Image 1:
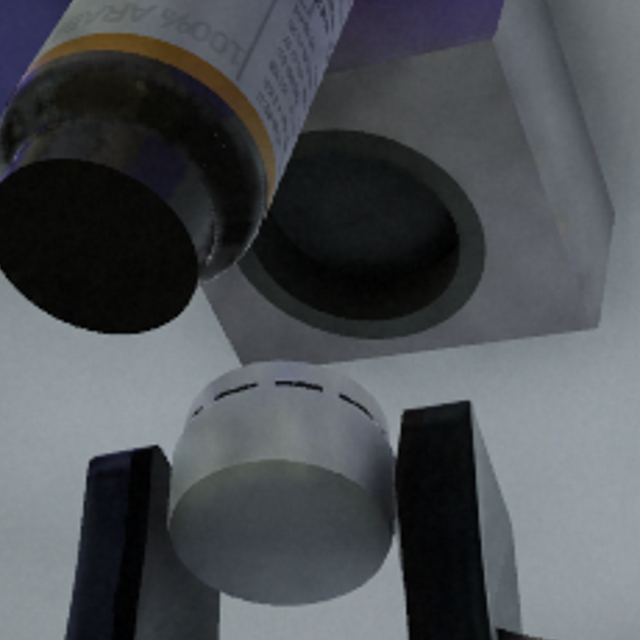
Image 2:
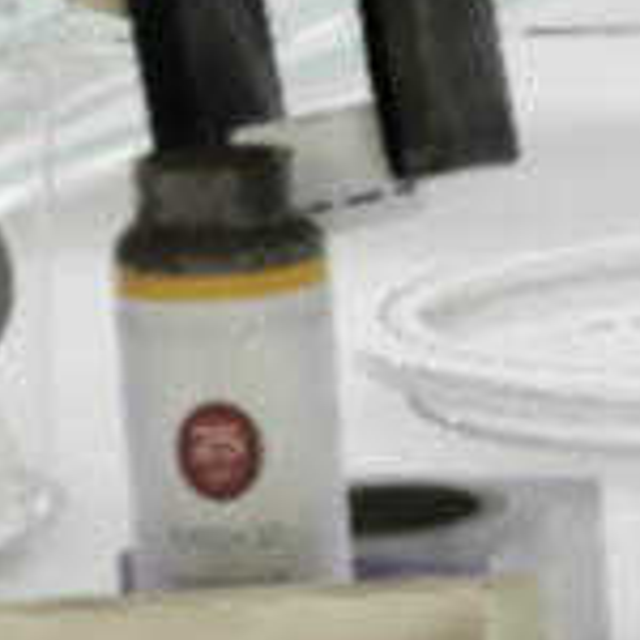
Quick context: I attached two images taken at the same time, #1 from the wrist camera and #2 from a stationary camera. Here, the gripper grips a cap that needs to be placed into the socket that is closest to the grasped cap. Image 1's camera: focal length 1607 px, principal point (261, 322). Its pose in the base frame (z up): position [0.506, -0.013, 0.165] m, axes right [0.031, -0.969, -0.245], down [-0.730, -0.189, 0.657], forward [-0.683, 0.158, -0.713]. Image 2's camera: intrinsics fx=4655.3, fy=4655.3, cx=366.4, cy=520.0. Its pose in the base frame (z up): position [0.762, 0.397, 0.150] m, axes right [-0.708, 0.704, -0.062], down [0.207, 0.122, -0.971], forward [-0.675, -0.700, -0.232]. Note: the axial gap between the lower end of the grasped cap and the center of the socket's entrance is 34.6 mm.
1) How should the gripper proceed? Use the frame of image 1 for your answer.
Swing the cap's back end 10° left and 3° to the far side, pivoting on its leading end. Move the cap 2.6 mm to the far side. Then slide it straight in.
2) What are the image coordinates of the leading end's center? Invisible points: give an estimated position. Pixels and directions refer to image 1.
(286, 435)
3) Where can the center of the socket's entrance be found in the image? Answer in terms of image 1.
(352, 239)
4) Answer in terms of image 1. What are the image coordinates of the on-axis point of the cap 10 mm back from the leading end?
(281, 510)
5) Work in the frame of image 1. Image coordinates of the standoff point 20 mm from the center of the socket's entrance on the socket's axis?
(314, 354)
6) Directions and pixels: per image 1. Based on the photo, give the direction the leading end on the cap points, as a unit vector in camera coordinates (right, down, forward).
[0.06, -0.66, 0.74]
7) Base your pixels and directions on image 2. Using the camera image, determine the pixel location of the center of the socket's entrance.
(377, 509)
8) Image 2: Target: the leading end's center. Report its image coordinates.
(342, 227)
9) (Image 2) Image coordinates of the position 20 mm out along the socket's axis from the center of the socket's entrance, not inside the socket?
(367, 345)
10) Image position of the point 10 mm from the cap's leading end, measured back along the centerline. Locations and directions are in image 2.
(324, 143)
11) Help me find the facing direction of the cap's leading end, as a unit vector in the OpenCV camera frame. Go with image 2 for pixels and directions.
[0.21, 0.97, 0.11]
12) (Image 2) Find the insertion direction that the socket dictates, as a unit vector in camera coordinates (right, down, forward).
[0.06, 0.97, 0.23]
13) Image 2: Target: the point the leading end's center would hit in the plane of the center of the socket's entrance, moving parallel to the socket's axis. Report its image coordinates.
(360, 514)
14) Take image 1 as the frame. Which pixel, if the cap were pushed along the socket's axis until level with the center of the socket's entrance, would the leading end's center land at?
(356, 223)
